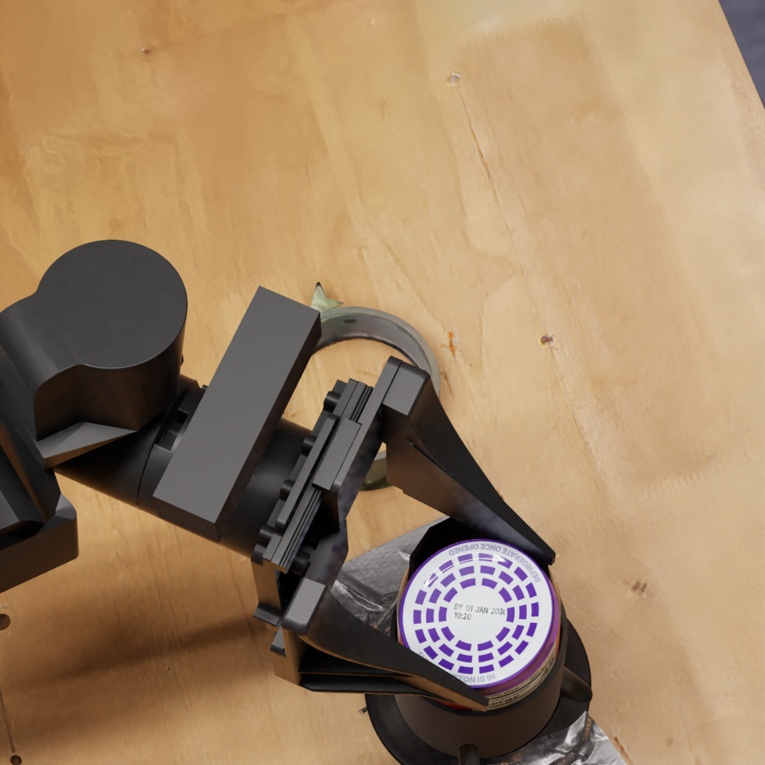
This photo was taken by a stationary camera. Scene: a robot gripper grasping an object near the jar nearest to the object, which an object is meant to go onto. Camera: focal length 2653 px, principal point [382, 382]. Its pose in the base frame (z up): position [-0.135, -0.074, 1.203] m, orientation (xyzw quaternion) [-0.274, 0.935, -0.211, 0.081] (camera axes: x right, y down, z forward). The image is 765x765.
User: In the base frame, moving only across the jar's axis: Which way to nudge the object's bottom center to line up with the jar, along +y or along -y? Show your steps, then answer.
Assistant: Move right ≈ -0.5 mm, along [-0.84, -0.54, 0.00]
Move to the far side ≈ 23.9 mm, along [0.54, -0.84, 0.00]
y: -0.5 × -0.54 + 23.9 × -0.84 = -19.8 mm
So: -y
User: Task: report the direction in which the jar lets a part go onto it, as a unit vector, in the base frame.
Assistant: [0.00, 0.00, -1.00]
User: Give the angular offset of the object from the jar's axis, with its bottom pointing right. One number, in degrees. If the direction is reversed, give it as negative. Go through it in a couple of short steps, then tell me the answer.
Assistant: Bottom at [479, 619]
10 mm back along its center line: [475, 612]
If it were straight, that would be at [479, 611]
The difference has a component of 4.4 px left
At about 2.43 px/mm, that's 4.4 / 2.43 = 1.8 mm
Its tail end leans asin(1.8 / 10) = 10° that way, so its bottom points right
So: +10
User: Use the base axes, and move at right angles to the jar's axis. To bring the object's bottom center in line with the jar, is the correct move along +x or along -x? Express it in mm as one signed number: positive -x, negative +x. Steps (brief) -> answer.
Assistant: Move right ≈ -0.5 mm, along [-0.84, -0.54, 0.00]
Move to the far side ≈ 23.9 mm, along [0.54, -0.84, 0.00]
x: -0.5 × -0.84 + 23.9 × 0.54 = 13.3 mm
So: -13.3
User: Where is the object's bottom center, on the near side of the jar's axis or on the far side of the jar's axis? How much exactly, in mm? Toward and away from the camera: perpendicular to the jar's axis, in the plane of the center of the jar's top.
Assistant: Near side, 23.9 mm
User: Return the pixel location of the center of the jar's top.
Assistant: [478, 575]
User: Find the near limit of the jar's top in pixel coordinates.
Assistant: [478, 643]
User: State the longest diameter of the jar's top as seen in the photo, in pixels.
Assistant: 142 px
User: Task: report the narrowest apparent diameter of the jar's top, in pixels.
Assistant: 130 px
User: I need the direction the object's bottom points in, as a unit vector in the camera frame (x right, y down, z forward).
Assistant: [0.21, 0.40, 0.89]
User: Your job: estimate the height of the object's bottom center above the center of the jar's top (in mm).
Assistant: 10.7 mm
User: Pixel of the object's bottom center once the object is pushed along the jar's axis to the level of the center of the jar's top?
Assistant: [479, 629]
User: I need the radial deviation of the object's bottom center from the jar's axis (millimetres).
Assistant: 23.9 mm
